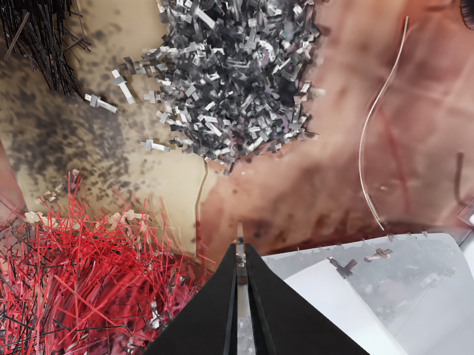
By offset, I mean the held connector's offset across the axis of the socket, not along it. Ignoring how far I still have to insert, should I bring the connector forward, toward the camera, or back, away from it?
I should bring it forward.
